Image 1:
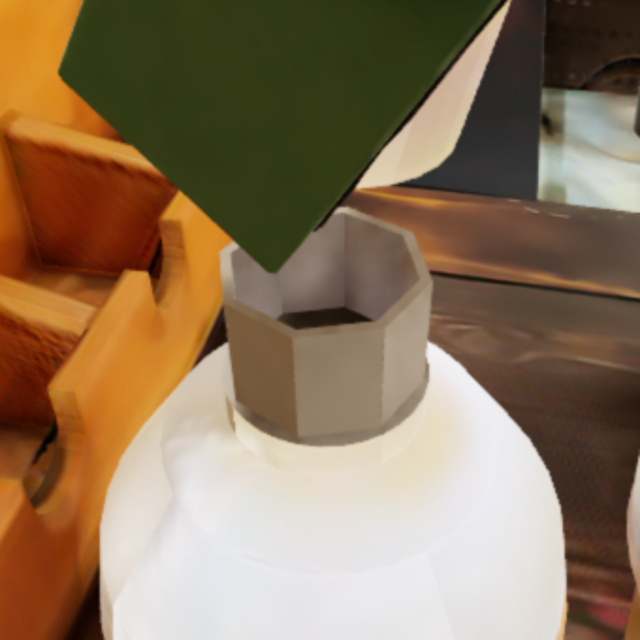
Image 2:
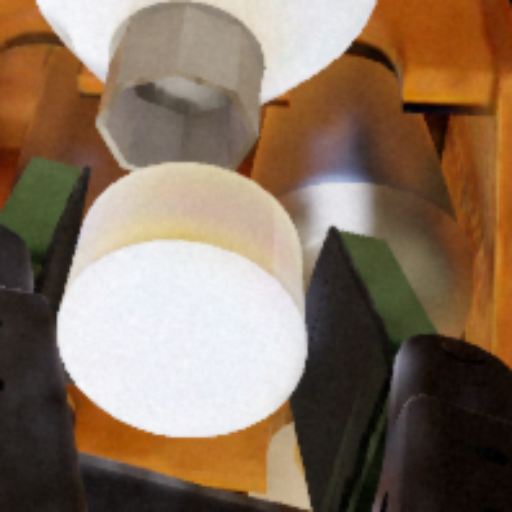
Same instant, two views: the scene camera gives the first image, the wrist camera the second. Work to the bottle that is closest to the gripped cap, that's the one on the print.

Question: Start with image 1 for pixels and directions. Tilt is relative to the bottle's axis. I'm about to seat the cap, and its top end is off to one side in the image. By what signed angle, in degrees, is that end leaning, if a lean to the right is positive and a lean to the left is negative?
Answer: 13°

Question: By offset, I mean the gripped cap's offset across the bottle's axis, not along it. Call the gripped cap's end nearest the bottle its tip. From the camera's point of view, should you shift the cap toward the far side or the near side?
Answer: The far side

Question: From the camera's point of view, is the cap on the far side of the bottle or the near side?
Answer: The near side

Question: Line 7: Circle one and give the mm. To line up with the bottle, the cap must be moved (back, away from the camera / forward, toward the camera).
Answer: Back, away from the camera, 4 mm

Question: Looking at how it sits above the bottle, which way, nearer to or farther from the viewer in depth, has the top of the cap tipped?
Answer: Toward the viewer

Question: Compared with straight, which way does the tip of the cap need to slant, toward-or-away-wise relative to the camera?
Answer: Toward the camera

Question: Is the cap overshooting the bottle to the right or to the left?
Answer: left

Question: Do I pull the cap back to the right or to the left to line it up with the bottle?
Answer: right
